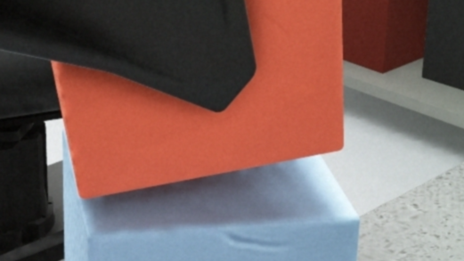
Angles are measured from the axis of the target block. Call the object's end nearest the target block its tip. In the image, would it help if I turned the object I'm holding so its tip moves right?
No

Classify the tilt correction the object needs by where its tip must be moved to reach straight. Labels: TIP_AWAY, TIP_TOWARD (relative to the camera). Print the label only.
TIP_TOWARD

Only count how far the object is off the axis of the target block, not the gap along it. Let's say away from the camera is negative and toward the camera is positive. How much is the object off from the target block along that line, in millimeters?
-4.6 mm

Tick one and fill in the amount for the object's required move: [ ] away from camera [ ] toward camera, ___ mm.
Toward camera, 4.6 mm

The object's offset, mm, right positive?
-3.3 mm
